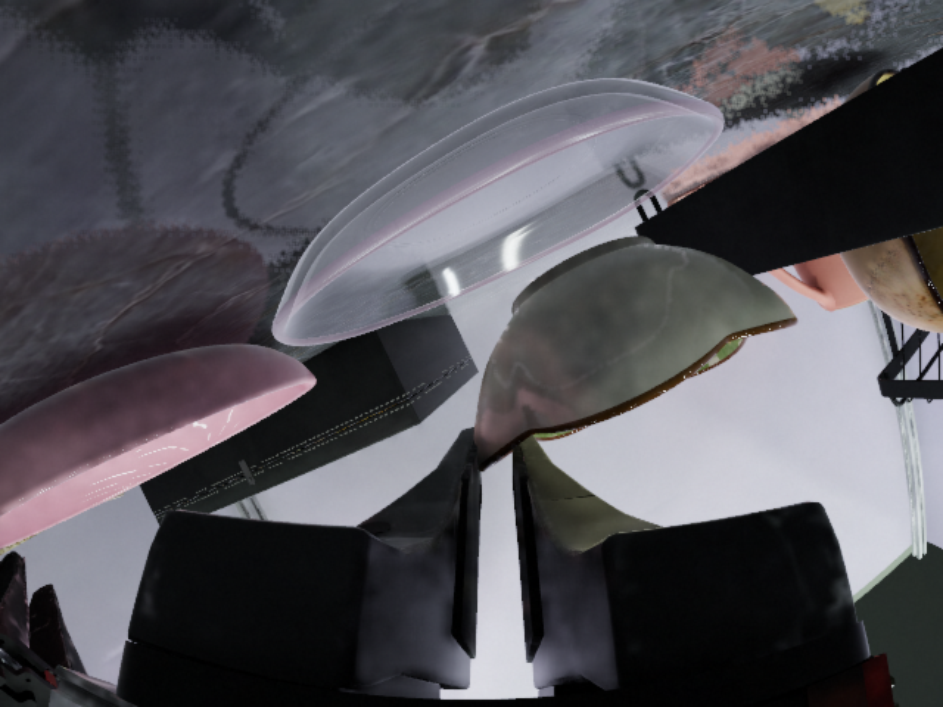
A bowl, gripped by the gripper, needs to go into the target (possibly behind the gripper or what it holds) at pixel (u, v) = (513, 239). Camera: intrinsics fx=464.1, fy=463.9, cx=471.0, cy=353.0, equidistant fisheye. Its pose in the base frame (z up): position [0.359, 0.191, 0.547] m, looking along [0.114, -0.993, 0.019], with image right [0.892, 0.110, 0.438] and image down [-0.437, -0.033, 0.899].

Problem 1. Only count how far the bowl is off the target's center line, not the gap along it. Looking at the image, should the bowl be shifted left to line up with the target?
Yes
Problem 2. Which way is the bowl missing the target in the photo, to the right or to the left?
It's missing it to the right.
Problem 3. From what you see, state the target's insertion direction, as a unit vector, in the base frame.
[0.00, 0.00, -1.00]
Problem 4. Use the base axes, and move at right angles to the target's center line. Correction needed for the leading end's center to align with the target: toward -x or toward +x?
-x
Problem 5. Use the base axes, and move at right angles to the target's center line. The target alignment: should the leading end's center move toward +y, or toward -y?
-y
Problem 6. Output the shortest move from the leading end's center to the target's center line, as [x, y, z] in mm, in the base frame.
[-13.8, -3.2, 0.0]
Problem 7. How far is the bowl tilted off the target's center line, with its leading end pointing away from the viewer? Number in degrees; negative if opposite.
15
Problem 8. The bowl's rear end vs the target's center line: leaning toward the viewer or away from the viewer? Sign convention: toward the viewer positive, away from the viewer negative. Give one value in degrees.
15
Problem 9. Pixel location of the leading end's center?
(583, 279)
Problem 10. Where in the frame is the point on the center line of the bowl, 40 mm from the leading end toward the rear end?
(639, 396)
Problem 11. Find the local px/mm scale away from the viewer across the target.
0.5
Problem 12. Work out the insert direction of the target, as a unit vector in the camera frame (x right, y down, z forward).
[-0.44, -0.90, -0.02]
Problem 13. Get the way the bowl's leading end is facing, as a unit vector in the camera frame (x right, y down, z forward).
[-0.37, -0.90, 0.24]
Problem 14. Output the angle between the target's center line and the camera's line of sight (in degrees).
81°
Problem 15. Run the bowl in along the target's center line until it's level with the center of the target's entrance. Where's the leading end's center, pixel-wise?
(553, 220)
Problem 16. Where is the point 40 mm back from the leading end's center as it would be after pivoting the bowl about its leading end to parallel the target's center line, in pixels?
(636, 393)
